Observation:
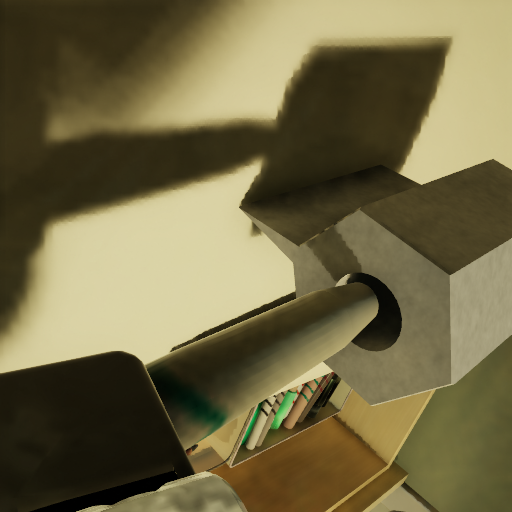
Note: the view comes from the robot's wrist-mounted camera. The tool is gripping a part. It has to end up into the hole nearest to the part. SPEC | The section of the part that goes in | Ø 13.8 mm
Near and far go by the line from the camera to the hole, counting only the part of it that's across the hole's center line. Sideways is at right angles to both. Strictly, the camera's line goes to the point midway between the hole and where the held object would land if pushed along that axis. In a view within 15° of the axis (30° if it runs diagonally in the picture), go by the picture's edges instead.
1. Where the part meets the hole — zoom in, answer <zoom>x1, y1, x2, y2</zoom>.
<zoom>200, 190, 490, 480</zoom>
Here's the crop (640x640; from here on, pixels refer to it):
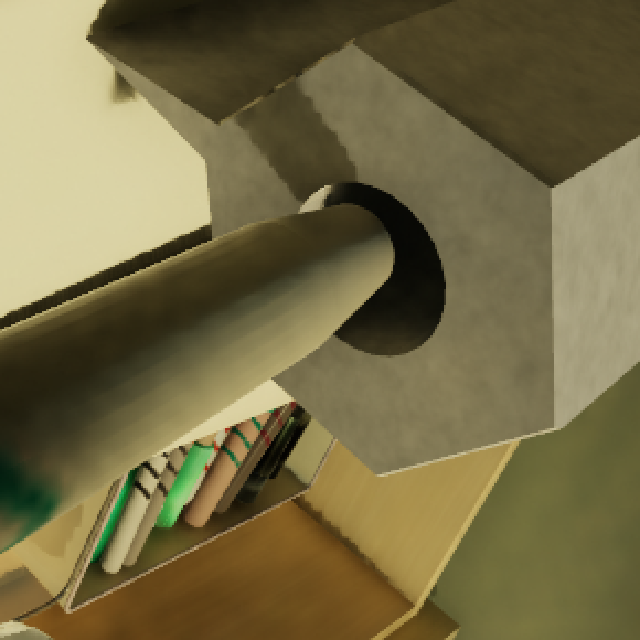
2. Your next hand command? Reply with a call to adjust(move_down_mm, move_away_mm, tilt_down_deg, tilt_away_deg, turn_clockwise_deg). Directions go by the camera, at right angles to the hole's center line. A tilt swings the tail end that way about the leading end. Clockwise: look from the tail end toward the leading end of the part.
adjust(2.3, 2.4, 1, -1, 0)
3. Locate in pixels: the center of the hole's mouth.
[364, 269]
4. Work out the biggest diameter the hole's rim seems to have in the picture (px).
186 px
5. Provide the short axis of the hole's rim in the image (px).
139 px
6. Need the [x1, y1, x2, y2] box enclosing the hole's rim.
[291, 182, 445, 355]
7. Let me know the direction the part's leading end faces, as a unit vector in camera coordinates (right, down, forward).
[0.70, -0.26, 0.66]
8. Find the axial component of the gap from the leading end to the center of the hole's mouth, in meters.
0.0018 m
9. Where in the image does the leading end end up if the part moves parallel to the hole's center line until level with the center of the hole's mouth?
[368, 239]
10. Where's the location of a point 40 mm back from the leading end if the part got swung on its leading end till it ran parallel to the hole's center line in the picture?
[48, 416]
